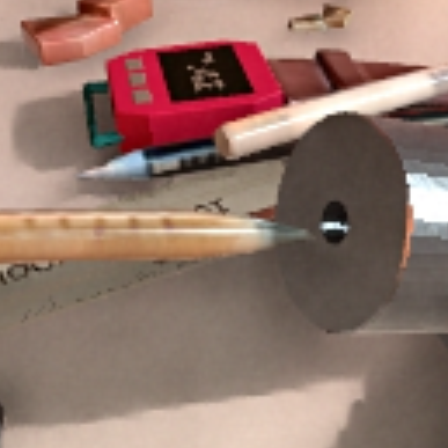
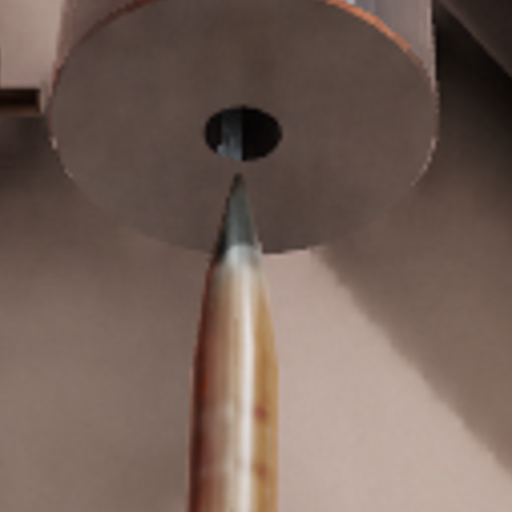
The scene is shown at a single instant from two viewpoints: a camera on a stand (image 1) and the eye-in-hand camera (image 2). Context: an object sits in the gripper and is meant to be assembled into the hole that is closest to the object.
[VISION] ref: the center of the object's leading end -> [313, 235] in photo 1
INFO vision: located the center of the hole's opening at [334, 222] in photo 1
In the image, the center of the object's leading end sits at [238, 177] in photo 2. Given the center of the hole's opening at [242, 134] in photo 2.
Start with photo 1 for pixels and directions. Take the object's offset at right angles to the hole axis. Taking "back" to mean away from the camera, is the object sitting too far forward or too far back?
too far back
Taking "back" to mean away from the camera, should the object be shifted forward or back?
forward
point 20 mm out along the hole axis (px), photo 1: [227, 216]
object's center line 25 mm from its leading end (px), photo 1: [174, 234]
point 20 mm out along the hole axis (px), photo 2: [237, 305]
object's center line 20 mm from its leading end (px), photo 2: [234, 355]
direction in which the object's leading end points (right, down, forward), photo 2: [0.03, -0.81, 0.58]
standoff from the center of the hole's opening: 2.8 mm
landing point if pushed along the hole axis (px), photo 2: [239, 155]
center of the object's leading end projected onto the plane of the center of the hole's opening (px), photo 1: [327, 236]
